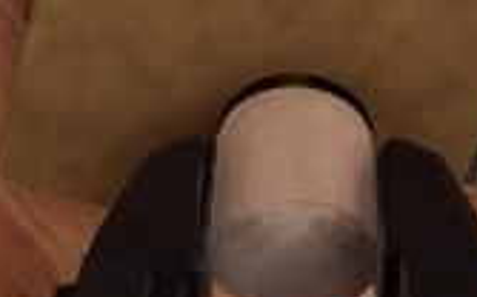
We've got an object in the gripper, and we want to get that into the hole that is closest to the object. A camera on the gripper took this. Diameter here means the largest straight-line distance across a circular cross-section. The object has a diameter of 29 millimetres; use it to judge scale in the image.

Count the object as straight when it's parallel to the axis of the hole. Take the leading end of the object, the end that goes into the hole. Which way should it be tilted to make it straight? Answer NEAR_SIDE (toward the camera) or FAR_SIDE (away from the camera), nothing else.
FAR_SIDE

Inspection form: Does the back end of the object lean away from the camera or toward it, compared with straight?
The back end leans 7° away from the camera.
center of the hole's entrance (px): [294, 140]
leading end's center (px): [294, 144]
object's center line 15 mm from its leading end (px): [294, 200]
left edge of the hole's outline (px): [215, 138]
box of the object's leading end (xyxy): [217, 84, 371, 199]
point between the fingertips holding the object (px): [293, 187]
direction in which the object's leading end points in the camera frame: [0.04, -0.61, 0.79]
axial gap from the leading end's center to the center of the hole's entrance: 4.3 mm
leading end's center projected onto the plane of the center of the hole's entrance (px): [294, 131]
